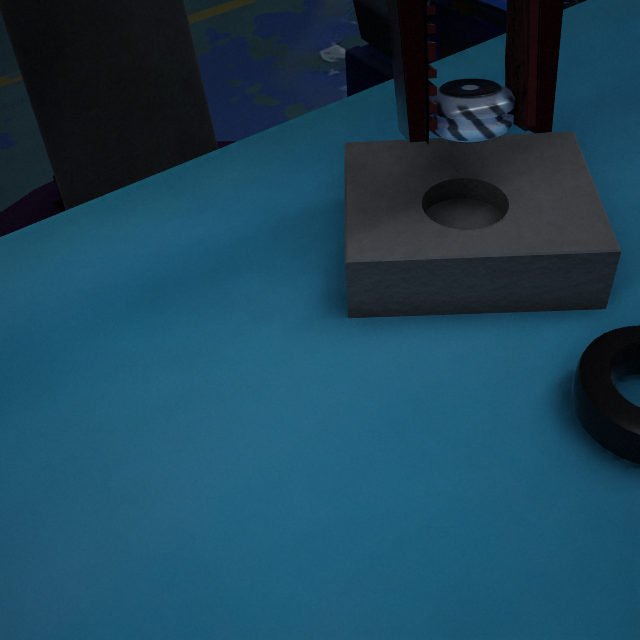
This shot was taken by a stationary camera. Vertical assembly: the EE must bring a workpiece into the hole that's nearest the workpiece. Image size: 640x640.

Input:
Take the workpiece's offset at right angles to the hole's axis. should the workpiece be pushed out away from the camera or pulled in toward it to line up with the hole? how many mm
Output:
pulled in toward the camera, 2.5 mm

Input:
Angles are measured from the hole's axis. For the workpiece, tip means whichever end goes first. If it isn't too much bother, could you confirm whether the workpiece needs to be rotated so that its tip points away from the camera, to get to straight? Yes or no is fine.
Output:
Yes

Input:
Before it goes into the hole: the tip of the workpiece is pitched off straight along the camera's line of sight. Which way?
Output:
Toward the lens

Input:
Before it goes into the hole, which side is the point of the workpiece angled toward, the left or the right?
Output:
It's angled toward the right.
